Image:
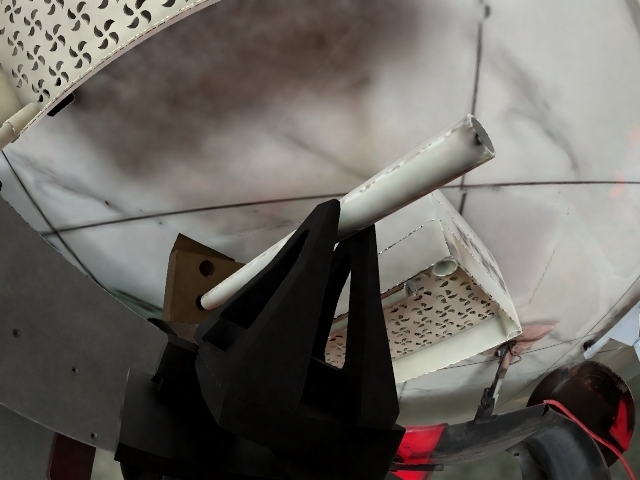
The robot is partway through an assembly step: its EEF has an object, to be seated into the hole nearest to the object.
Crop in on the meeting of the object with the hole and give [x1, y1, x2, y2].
[160, 250, 260, 350]
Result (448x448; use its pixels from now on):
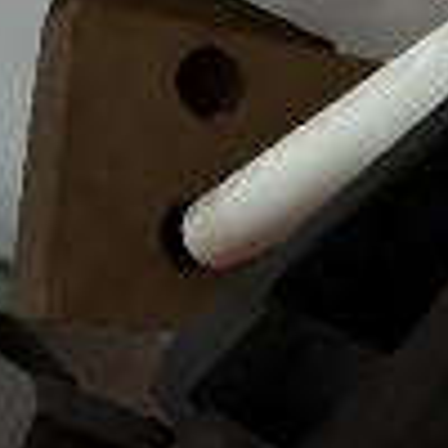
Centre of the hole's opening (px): [195, 236]
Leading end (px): [217, 232]
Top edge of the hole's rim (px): [191, 198]
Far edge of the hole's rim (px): [230, 232]
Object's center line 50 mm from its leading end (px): [296, 183]
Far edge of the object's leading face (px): [251, 228]
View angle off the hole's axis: 19°
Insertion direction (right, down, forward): [-0.65, 0.21, 0.73]
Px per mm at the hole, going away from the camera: 4.3
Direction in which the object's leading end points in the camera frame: [-0.59, 0.34, 0.73]
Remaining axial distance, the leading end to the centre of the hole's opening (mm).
Unclear from this far: about 10 to 42 mm. A closer look would settle it.
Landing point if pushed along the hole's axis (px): [193, 234]
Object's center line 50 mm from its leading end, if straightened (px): [314, 222]
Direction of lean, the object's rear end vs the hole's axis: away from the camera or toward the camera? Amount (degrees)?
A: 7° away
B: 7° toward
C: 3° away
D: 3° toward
D
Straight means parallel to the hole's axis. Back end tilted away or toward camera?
toward
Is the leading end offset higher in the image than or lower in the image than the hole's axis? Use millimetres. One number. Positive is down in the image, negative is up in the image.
-0.3
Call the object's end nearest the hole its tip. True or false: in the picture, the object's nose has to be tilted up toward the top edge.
True
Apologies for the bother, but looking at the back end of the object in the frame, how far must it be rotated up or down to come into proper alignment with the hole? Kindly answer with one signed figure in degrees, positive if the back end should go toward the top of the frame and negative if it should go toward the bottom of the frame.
-8°
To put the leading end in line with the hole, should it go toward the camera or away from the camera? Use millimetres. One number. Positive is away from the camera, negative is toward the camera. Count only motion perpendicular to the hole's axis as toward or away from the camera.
0.5
